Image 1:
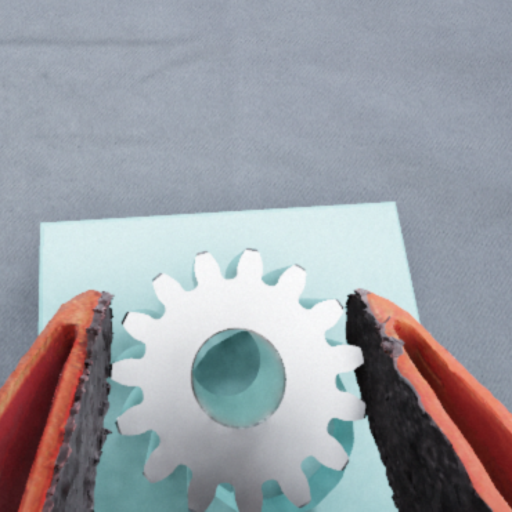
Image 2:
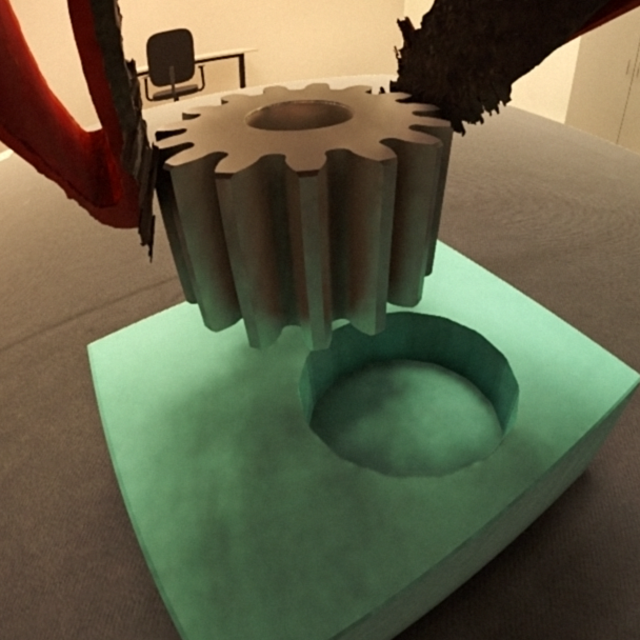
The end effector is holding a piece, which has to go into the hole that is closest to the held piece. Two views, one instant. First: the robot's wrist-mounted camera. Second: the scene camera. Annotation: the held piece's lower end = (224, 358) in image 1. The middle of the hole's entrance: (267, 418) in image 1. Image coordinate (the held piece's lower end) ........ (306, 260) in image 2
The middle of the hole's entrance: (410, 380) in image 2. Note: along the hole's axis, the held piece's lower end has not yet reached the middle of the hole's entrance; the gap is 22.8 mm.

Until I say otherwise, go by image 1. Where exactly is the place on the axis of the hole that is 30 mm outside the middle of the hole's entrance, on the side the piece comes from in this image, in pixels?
(296, 443)

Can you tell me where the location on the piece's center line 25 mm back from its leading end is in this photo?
(237, 376)

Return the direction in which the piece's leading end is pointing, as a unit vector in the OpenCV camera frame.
[0.02, 0.23, 0.97]

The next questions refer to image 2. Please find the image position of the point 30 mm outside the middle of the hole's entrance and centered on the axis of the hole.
(422, 241)

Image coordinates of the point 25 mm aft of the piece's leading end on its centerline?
(299, 117)

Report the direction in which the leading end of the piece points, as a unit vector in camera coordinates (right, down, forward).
[-0.10, 0.69, 0.72]

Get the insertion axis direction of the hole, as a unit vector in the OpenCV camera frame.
[-0.07, 0.74, 0.67]

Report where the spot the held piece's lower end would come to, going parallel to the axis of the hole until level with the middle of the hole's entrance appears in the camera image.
(316, 358)

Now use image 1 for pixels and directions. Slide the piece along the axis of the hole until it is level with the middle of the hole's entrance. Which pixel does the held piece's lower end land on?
(215, 355)

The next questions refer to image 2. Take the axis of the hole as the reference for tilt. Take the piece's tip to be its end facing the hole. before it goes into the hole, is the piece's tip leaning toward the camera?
no

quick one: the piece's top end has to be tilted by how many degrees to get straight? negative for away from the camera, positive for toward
-4°

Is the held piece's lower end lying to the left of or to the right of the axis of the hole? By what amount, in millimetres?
Left, 18 mm

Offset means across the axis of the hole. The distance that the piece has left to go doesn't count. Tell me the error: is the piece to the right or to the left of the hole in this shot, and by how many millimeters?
To the left, 18 millimeters

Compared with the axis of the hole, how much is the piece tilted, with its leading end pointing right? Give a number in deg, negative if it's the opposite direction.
-1

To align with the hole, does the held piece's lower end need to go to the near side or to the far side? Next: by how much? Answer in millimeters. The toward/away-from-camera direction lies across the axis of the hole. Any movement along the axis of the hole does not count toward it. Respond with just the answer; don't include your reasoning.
Near side, 7 mm

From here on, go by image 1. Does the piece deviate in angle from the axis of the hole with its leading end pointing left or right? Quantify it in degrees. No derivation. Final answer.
Right, 1°
